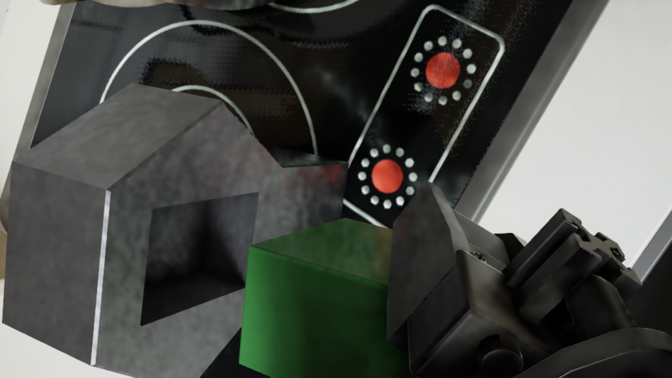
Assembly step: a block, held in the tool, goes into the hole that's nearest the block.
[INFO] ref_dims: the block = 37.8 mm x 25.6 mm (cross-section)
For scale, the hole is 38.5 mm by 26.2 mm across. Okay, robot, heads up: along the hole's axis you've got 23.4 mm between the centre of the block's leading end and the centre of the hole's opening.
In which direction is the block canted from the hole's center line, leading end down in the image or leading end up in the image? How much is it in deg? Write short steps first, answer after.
Leading end at [296, 283]
20 mm back along its center line: [373, 308]
If it were straight, that would be at [375, 310]
The difference has a component of 1.0 px up in the image
At about 4.78 px/mm, that's 1.0 / 4.78 = 0.2 mm
Its rear end leans asin(0.2 / 20) = 1° that way, so its leading end points down in the image
Final answer: Down, 1°
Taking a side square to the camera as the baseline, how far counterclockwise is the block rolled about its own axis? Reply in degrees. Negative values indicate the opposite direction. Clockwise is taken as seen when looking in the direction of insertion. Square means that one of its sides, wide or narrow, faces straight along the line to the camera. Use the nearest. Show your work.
Across its leading end, its midline runs from [290, 336] to [301, 229]
Square to the camera, that would run from [278, 338] to [313, 230]
So it's rolled about 23° counterclockwise
Final answer: 23
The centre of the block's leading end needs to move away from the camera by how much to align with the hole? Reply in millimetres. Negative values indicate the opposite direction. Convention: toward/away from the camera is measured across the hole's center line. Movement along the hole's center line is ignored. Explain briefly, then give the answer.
Leading end at [296, 283], hole at [205, 252]
Gap along the axis ≈ 23.4 mm
Pushed straight in, it lands at [214, 256]
Its miss has a component of 10.3 px away from the camera
Scale that way ≈ 2.45 px/mm
Offset = 10.3 / 2.45 = 4.2 mm
Final answer: -4.2
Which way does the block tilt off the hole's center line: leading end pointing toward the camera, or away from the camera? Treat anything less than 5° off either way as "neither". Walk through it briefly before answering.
Leading end at [296, 283]
20 mm back along its center line: [373, 308]
If it were straight, that would be at [375, 310]
The difference has a component of 1.9 px toward the camera
At about 1.66 px/mm, that's 1.9 / 1.66 = 1.1 mm
Its rear end leans asin(1.1 / 20) = 3° that way, so its leading end points away from the camera
Final answer: neither
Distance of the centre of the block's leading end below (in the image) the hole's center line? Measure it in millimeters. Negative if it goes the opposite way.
0.2
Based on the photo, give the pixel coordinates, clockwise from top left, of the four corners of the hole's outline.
[152, 208], [259, 191], [246, 287], [140, 326]
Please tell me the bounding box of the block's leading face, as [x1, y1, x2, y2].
[237, 217, 344, 364]
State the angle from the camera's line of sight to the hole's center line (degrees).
54°
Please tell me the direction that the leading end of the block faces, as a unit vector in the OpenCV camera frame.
[-0.85, -0.19, 0.49]
